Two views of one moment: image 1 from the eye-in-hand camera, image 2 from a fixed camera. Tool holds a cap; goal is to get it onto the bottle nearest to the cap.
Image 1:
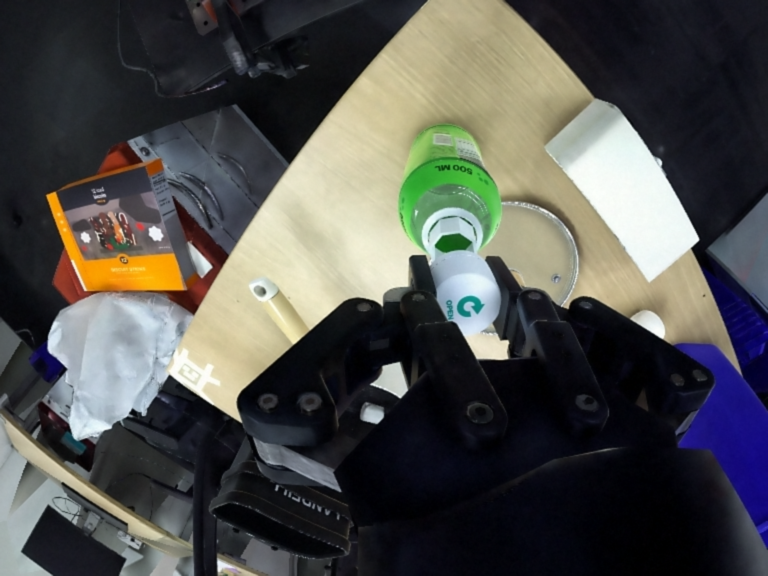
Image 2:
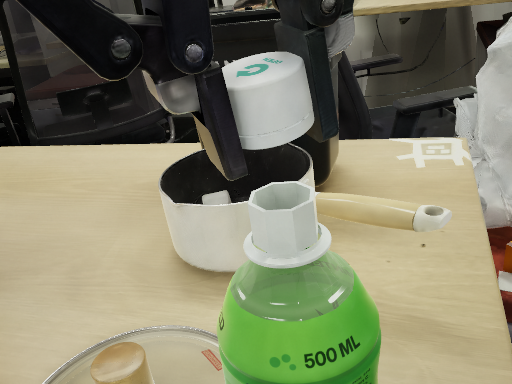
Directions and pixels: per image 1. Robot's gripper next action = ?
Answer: Tilt the cap's tail end 8° left, pivoting on its leading end. Then slide it straight on.
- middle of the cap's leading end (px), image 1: (457, 281)
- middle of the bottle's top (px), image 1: (453, 252)
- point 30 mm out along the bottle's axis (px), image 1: (456, 285)
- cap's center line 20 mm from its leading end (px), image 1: (466, 306)
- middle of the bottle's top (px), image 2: (281, 195)
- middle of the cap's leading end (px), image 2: (269, 127)
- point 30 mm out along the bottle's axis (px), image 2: (271, 114)
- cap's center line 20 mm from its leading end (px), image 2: (256, 70)
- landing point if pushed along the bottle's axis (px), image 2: (278, 196)
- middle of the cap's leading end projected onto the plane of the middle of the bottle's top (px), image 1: (455, 253)
